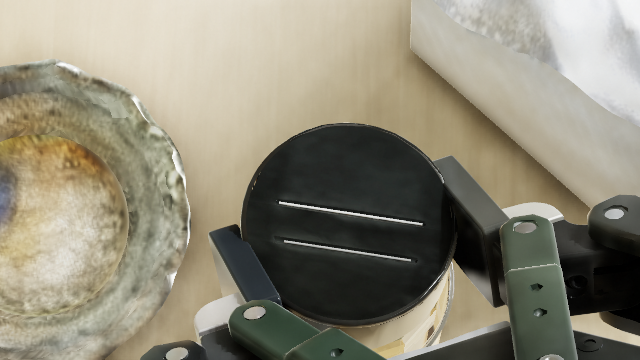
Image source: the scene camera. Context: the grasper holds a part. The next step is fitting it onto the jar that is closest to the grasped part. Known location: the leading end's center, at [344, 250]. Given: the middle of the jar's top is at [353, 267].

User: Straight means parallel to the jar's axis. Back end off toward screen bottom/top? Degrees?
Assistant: Toward screen top, 6°
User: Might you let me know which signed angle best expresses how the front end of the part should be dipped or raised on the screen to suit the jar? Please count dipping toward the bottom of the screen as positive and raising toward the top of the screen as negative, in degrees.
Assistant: -6°
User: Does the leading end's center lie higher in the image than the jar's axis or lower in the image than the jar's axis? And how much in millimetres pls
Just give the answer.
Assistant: 3.3 mm higher
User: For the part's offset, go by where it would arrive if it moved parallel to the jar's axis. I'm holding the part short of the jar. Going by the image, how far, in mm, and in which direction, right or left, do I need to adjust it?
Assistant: 2.2 mm, right
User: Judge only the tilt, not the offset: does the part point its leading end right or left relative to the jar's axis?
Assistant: left
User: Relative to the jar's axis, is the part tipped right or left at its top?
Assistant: right
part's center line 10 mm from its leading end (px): [346, 236]
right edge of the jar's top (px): [446, 267]
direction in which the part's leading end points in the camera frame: [-0.05, 0.37, 0.93]
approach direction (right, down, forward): [0.02, 0.27, 0.96]
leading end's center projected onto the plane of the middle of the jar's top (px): [344, 254]
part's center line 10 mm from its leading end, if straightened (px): [343, 240]
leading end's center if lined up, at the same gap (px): [353, 264]
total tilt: 7°
